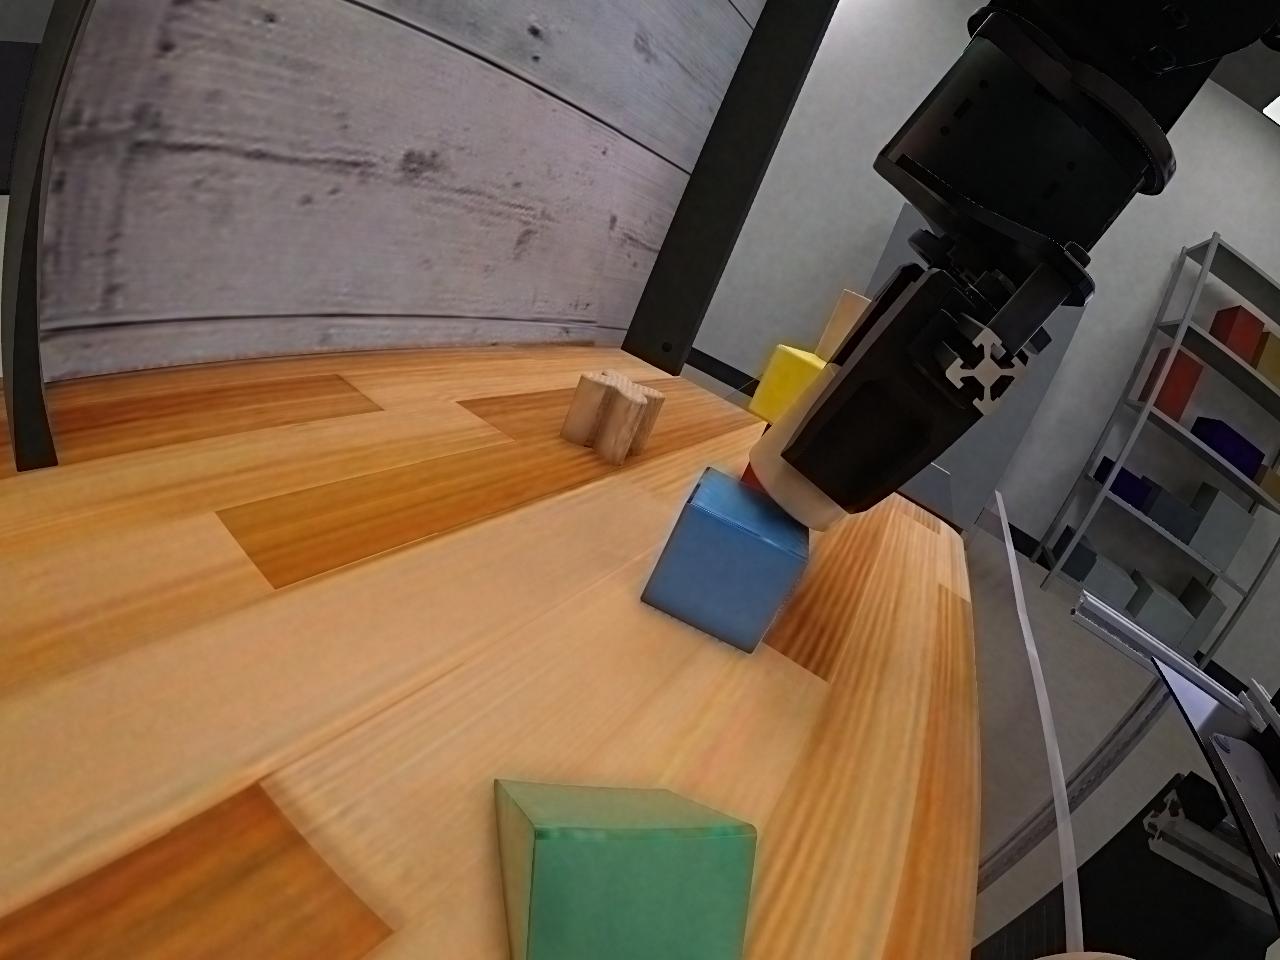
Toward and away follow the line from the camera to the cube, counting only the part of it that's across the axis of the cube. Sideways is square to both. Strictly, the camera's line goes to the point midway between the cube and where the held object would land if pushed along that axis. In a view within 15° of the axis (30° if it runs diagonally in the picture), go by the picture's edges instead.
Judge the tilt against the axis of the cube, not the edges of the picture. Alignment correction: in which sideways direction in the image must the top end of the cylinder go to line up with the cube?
Left

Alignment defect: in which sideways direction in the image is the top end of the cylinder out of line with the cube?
Right

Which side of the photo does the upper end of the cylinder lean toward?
The right.

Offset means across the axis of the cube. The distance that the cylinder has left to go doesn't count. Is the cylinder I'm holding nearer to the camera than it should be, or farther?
It's farther than it should be.

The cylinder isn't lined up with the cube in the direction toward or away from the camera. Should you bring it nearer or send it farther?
Nearer

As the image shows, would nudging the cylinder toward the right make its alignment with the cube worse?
Yes

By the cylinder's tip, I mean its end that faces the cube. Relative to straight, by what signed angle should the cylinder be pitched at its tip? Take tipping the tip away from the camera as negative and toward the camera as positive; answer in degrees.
+4°
